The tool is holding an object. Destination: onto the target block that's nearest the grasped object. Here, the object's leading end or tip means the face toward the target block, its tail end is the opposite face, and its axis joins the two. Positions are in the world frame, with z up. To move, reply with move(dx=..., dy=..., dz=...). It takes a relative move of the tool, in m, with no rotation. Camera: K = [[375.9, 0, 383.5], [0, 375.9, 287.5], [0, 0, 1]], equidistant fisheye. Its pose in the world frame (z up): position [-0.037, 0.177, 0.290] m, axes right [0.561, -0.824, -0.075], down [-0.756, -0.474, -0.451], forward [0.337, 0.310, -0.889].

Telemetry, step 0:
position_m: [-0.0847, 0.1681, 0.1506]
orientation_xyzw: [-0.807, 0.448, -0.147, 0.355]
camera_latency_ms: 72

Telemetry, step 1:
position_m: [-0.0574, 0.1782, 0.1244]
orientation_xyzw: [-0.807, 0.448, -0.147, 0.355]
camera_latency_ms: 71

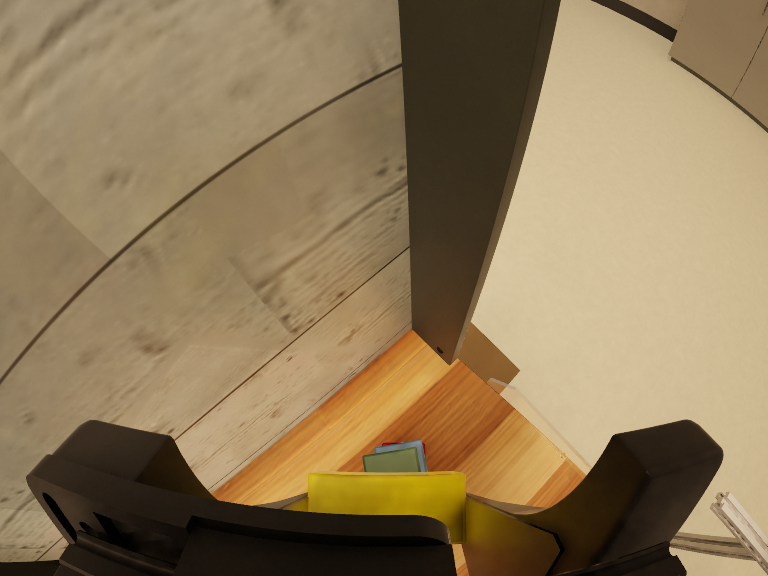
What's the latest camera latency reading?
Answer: 71 ms
